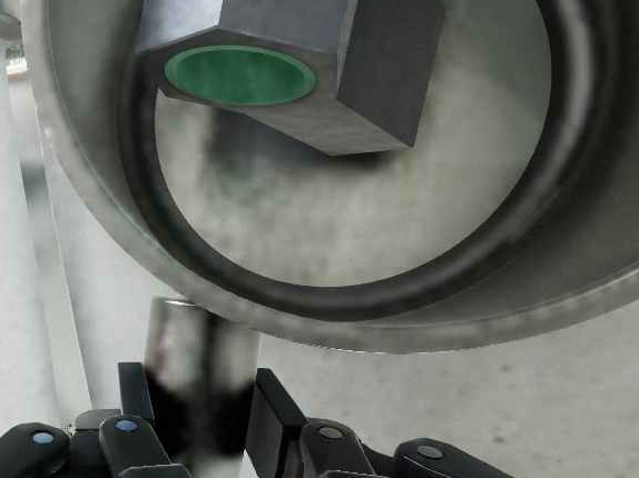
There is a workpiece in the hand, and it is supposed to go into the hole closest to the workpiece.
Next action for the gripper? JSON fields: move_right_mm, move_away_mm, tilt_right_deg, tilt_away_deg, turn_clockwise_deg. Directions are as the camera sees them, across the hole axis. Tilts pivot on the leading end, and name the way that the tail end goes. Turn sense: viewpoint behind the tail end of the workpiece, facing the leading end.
{"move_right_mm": -3.8, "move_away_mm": 7.5, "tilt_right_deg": -3, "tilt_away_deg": -4, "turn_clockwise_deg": 0}

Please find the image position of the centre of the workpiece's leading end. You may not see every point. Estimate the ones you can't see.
(208, 300)

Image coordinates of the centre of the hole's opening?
(237, 78)

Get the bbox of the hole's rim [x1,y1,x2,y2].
[173, 49, 305, 102]

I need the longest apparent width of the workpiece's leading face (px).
116

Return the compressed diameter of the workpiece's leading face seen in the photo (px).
6

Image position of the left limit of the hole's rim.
(173, 72)

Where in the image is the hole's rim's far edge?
(233, 101)

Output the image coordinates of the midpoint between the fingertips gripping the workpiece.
(188, 394)

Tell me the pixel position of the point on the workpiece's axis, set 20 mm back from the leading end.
(198, 370)

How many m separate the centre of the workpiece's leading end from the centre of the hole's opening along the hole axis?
0.0610 m

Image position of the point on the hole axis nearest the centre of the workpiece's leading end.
(194, 298)

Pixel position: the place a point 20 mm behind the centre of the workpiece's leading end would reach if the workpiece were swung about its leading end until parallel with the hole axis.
(194, 370)

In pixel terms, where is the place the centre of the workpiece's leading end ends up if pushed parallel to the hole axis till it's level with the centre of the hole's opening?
(254, 69)
